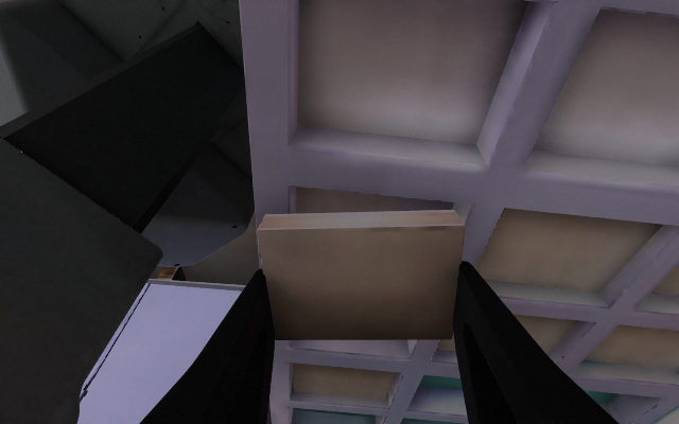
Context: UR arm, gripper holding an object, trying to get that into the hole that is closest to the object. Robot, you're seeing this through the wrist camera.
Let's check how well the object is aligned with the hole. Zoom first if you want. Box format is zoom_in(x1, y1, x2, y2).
zoom_in(170, 44, 550, 424)
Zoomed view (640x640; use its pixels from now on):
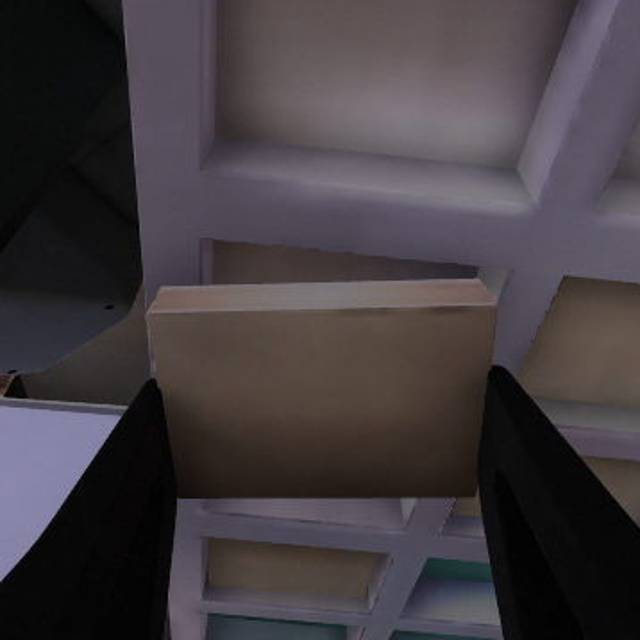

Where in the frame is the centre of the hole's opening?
[340, 336]

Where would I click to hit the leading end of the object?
[320, 377]

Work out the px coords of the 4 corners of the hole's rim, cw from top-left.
[201, 238], [512, 270], [452, 415], [201, 390]

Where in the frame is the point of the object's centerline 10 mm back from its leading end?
[321, 413]

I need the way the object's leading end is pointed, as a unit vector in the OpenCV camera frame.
[0.04, -0.43, 0.90]

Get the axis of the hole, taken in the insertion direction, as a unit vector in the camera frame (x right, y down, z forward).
[0.05, -0.62, 0.78]

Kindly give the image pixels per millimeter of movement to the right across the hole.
5.0

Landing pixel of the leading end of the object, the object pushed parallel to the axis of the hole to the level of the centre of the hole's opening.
[321, 318]

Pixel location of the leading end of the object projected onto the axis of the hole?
[342, 396]

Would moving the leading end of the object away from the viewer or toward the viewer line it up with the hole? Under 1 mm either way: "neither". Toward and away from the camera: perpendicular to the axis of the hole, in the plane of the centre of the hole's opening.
Away

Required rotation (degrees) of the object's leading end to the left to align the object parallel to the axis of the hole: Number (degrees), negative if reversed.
-1

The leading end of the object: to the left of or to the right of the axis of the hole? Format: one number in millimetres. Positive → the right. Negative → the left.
-3.7

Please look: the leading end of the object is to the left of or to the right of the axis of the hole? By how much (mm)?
Left, 3.7 mm

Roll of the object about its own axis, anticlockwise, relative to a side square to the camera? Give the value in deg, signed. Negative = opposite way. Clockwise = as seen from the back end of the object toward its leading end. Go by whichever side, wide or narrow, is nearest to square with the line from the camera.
1

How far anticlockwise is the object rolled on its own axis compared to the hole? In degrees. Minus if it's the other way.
9

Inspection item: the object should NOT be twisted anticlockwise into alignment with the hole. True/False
True

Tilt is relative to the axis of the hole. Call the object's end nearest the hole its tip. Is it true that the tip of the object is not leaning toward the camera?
Yes

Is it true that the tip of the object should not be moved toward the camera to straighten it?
No
